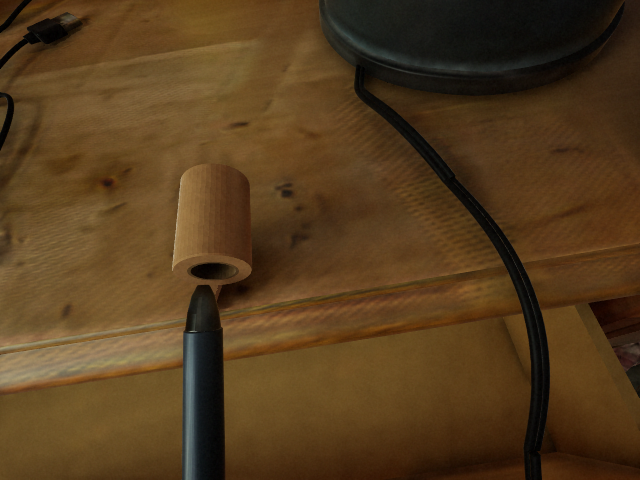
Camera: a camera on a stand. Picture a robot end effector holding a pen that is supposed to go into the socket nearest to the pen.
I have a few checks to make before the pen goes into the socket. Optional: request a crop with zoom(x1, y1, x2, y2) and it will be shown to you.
zoom(90, 230, 290, 430)
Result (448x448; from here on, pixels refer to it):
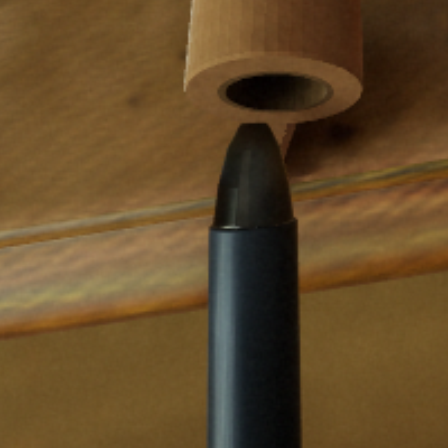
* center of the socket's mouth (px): (276, 93)
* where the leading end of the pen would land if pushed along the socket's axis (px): (254, 103)
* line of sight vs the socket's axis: 66 degrees
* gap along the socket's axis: 2 mm
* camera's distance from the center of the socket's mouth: 9.5 cm
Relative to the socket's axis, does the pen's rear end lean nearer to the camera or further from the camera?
further
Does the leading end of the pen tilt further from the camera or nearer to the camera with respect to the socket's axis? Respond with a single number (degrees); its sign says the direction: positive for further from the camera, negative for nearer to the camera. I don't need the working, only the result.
-15
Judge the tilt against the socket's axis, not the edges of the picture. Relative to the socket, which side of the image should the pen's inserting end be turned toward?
Right
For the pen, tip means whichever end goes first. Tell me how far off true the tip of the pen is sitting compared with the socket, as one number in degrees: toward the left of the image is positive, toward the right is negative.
2°
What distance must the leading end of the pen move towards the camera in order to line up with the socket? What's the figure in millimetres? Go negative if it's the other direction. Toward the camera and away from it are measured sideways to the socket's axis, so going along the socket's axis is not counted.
+3
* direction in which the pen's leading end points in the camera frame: [-0.08, -0.97, 0.22]
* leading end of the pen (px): (253, 121)
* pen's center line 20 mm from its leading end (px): (254, 289)
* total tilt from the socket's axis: 15 degrees
